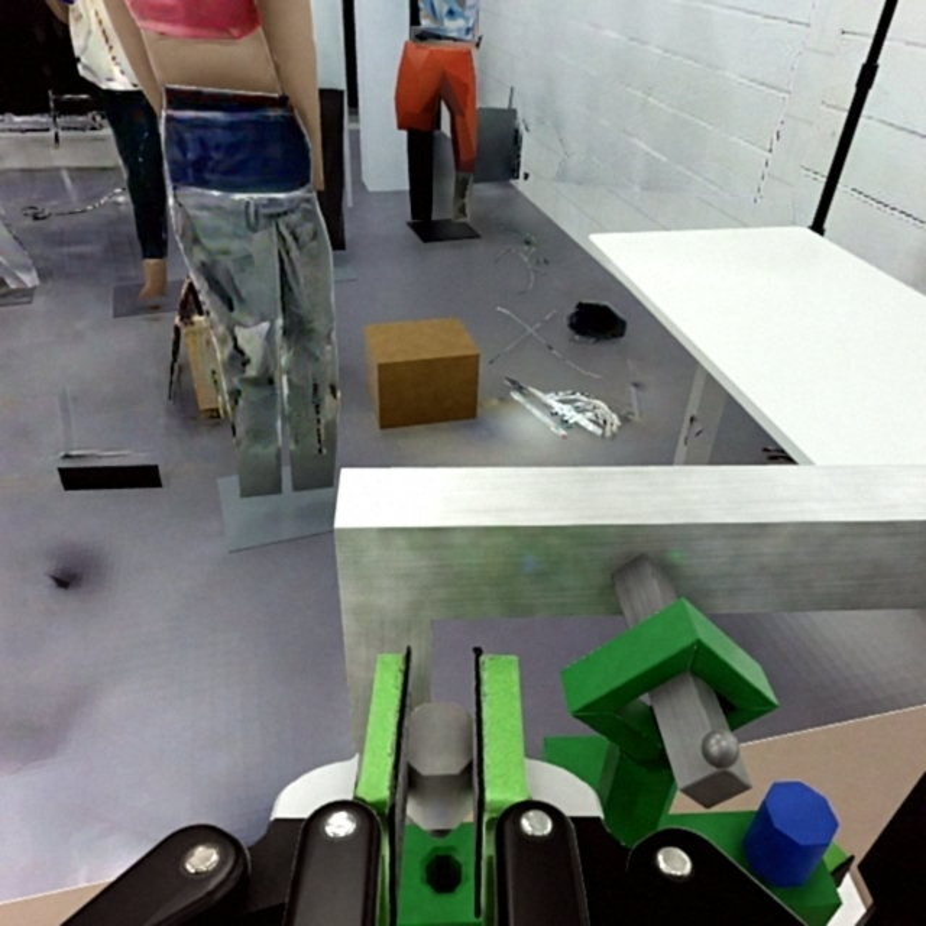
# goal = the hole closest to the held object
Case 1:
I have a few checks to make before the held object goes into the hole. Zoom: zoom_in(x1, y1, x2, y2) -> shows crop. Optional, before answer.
zoom_in(320, 736, 510, 926)
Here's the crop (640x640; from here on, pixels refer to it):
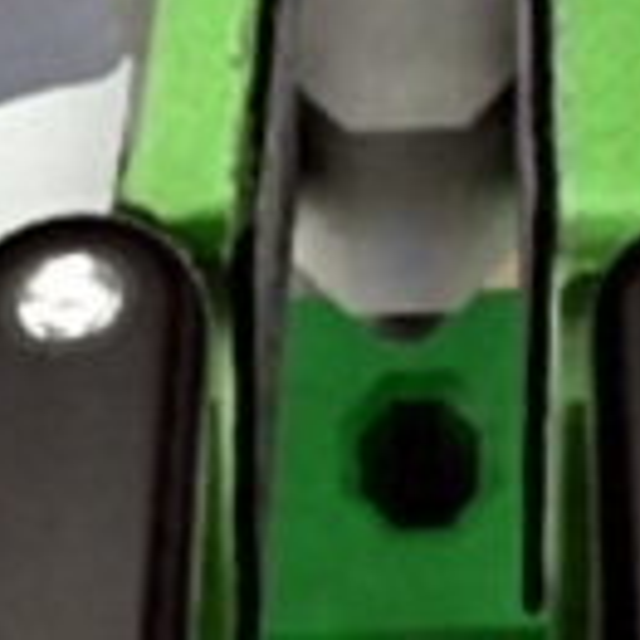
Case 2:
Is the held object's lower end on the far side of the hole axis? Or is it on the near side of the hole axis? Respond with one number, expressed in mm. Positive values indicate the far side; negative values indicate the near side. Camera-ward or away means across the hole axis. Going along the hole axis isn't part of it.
-1.6
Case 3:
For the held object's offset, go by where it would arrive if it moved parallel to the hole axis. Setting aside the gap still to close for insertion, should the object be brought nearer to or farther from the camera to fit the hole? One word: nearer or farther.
farther
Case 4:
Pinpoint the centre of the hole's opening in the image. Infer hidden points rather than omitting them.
[421, 452]
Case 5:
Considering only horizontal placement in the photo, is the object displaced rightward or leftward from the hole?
It's displaced leftward.
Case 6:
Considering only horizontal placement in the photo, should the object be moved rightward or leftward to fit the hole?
It should be moved rightward.
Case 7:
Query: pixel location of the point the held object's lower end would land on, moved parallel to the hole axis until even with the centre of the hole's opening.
[396, 474]
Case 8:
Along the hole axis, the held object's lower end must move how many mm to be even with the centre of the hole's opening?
21.5 mm
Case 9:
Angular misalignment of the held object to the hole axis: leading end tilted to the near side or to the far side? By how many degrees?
2° to the far side
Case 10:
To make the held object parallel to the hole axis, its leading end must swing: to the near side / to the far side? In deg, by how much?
2° to the near side
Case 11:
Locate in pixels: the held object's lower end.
[400, 321]
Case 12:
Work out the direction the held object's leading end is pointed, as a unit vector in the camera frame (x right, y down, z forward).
[-0.02, 0.79, 0.61]
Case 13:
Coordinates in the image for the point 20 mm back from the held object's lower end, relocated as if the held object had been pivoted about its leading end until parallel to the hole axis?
[405, 155]
